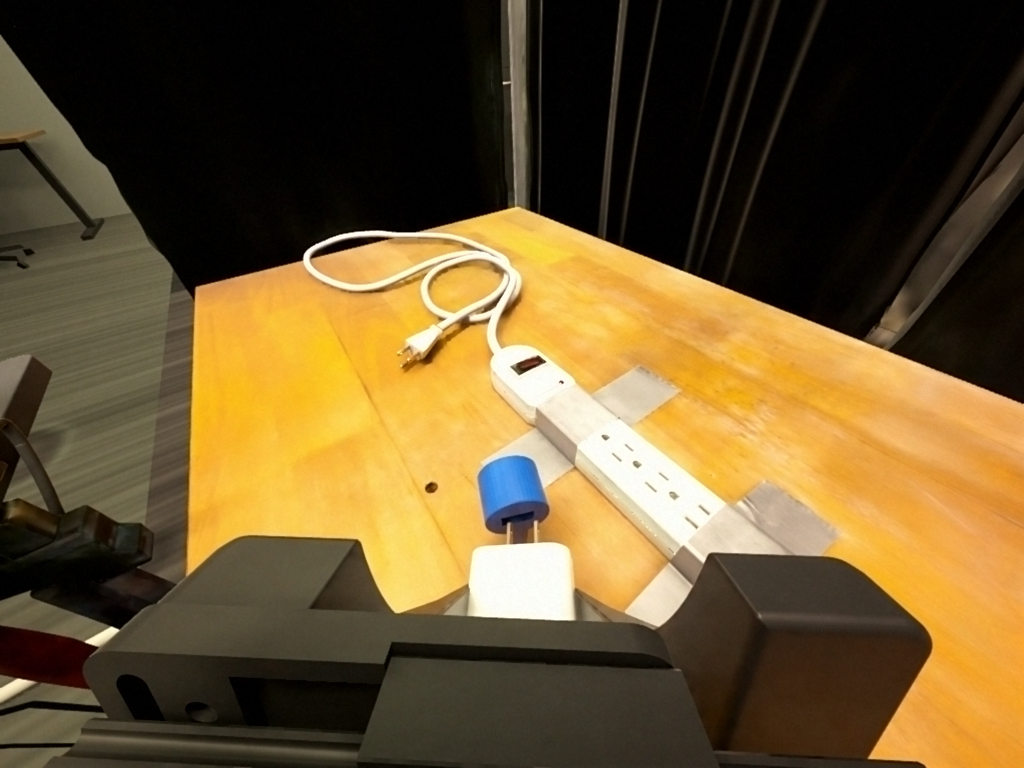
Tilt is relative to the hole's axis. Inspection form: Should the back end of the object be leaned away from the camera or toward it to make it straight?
The back end should be leaned 4° away from the camera.
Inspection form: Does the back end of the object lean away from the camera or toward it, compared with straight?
The back end leans 4° toward the camera.
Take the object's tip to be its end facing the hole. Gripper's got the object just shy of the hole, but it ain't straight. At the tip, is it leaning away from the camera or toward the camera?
Away
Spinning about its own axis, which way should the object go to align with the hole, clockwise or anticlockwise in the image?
It should go clockwise.
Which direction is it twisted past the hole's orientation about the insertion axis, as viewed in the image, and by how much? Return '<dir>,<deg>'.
counterclockwise,11
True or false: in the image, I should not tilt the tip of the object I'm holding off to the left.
False
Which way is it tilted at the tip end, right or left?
right
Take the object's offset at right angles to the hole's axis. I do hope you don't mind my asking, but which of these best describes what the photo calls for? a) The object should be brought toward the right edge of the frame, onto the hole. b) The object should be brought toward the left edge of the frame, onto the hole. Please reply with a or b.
b
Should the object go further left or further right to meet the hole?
left
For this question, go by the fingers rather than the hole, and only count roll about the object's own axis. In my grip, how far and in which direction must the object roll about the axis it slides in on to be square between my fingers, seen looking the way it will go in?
13° clockwise
